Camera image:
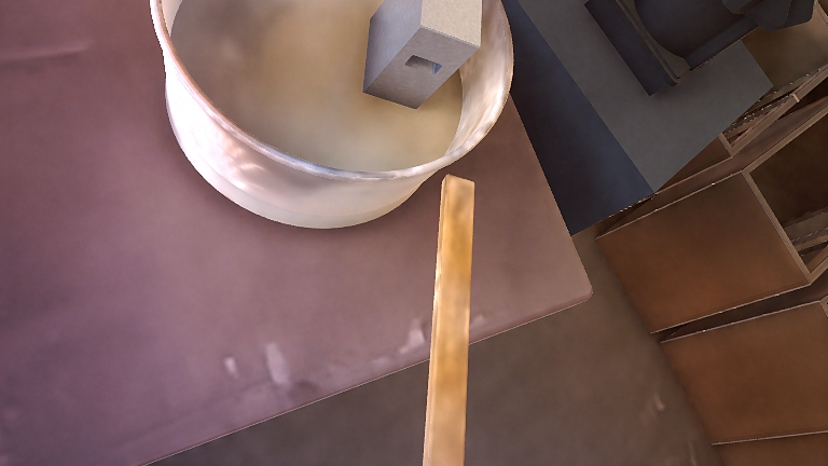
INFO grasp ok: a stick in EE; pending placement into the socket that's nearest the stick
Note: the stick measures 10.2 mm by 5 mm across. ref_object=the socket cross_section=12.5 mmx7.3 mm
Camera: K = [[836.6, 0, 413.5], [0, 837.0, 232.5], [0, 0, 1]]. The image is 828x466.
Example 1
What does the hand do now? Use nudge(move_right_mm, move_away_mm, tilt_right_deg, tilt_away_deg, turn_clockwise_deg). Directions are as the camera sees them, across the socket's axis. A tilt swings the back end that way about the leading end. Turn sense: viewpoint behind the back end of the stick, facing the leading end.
nudge(-14.3, 9.7, 1, 13, 6)
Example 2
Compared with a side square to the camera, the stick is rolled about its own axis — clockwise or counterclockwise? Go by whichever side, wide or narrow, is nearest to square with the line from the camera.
Clockwise
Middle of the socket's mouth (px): [423, 65]
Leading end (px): [458, 181]
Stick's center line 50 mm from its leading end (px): [451, 313]
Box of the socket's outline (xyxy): [403, 54, 443, 74]
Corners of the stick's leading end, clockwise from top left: [447, 172], [475, 181], [469, 190], [441, 181]
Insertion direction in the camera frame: [0.06, -0.92, 0.39]
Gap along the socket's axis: 50.6 mm
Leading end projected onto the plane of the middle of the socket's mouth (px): [464, 51]
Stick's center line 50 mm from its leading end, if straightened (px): [451, 329]
